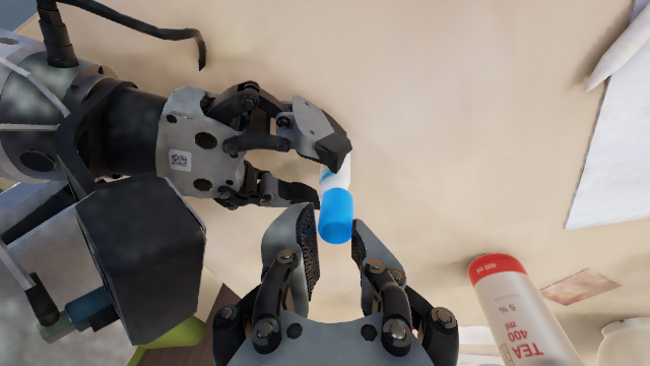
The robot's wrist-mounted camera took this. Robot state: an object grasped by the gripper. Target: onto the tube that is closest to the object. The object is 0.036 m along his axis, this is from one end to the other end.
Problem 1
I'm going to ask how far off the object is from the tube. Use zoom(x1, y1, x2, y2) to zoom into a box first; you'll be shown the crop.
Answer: zoom(280, 170, 390, 280)
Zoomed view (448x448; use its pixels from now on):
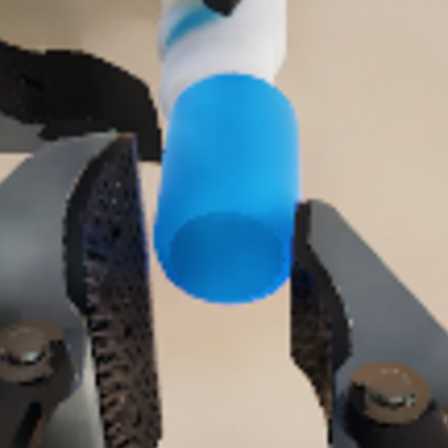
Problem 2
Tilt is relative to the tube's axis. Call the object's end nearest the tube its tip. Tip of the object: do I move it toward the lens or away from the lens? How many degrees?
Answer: Toward the lens, 8°
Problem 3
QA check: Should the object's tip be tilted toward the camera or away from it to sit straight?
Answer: The tip should be tilted 8° toward the camera.
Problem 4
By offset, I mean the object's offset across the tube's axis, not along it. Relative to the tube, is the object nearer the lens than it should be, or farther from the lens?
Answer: Farther
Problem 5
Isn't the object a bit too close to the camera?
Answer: No
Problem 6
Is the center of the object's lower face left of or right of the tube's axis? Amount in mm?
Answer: right, 4 mm
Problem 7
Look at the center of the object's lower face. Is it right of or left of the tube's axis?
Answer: right
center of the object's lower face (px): (232, 127)
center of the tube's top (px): (215, 105)
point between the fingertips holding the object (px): (221, 219)
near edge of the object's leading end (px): (237, 71)
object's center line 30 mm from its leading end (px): (227, 231)
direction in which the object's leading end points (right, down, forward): [0.07, -0.50, 0.86]
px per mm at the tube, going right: 5.3
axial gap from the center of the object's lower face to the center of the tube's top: 3 mm
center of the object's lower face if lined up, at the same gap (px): (214, 115)
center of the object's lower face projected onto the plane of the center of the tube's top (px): (233, 117)
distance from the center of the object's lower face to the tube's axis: 4 mm
